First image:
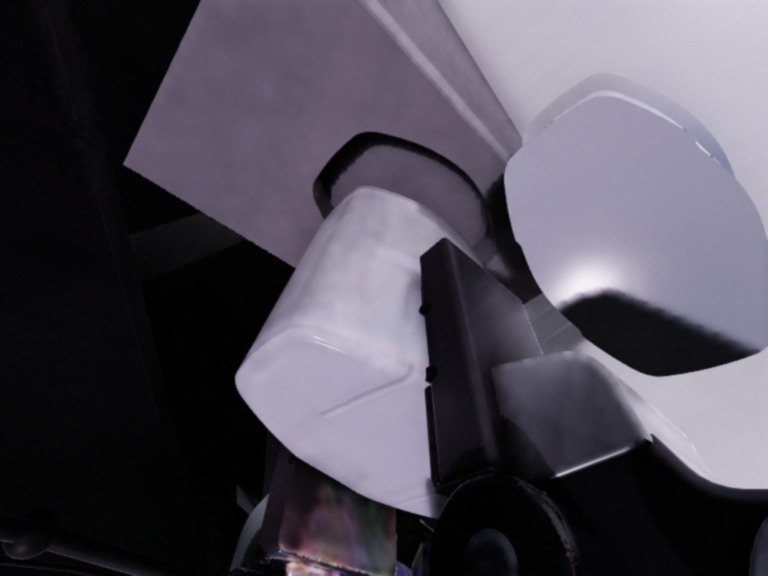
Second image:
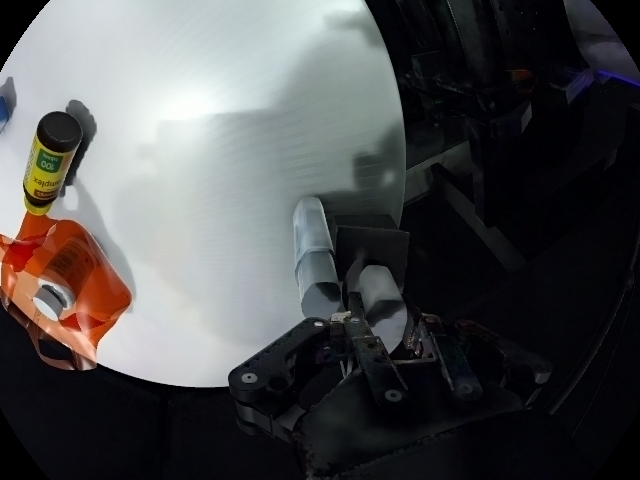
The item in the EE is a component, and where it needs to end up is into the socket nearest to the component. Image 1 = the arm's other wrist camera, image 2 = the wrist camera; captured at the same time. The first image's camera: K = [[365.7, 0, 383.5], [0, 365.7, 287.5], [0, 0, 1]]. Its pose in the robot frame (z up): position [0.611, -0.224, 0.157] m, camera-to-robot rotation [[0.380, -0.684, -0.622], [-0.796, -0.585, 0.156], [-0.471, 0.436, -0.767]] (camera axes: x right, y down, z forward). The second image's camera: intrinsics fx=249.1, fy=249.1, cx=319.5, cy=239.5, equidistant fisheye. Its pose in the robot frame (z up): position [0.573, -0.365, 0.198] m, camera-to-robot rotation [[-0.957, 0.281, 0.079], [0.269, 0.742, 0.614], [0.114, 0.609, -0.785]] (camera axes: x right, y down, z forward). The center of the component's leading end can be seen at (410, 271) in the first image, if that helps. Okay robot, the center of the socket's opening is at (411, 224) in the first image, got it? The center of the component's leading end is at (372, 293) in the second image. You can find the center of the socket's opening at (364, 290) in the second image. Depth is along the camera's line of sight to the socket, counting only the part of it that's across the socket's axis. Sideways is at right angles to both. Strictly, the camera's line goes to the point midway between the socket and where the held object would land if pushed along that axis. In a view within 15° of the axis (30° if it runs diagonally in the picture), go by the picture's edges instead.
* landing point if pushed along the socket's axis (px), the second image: (369, 288)
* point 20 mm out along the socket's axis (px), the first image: (419, 275)
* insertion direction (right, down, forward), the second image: [0.05, -0.11, 0.99]
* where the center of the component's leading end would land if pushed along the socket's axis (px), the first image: (406, 239)
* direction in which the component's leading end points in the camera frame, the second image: [0.03, -0.32, 0.95]

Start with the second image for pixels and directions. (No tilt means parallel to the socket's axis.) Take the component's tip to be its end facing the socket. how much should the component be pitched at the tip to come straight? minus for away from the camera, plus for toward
-11°

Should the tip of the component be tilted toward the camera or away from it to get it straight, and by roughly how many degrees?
Away from the camera, 11°
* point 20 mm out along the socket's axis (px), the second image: (367, 298)
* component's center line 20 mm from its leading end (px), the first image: (402, 326)

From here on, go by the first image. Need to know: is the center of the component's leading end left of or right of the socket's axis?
left

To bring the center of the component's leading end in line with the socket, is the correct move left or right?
right
